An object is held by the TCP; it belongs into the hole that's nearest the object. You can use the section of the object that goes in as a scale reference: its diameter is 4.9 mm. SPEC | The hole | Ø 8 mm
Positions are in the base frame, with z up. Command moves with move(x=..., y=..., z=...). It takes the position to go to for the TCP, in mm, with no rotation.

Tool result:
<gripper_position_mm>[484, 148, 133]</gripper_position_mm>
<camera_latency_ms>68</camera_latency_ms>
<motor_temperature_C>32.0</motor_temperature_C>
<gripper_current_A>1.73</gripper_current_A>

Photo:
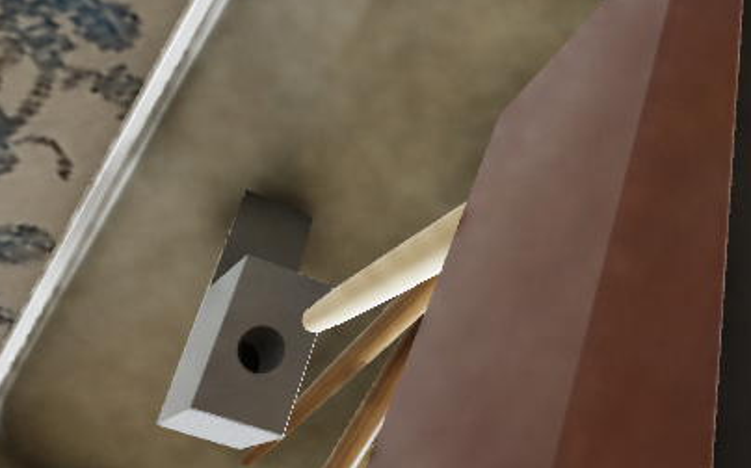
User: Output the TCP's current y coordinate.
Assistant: 148
